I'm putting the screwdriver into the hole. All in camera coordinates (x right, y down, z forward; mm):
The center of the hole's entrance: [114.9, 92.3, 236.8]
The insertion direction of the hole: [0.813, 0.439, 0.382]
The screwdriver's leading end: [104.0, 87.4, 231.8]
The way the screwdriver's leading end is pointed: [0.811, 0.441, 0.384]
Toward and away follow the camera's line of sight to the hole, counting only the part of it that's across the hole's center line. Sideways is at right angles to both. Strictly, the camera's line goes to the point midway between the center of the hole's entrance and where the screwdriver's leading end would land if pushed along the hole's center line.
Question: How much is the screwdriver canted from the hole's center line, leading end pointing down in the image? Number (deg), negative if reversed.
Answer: 0.2
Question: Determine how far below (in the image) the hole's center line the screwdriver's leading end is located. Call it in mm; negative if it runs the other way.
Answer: 0.8
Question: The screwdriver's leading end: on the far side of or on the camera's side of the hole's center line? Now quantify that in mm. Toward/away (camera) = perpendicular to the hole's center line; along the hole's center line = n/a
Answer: Far side, 0.1 mm
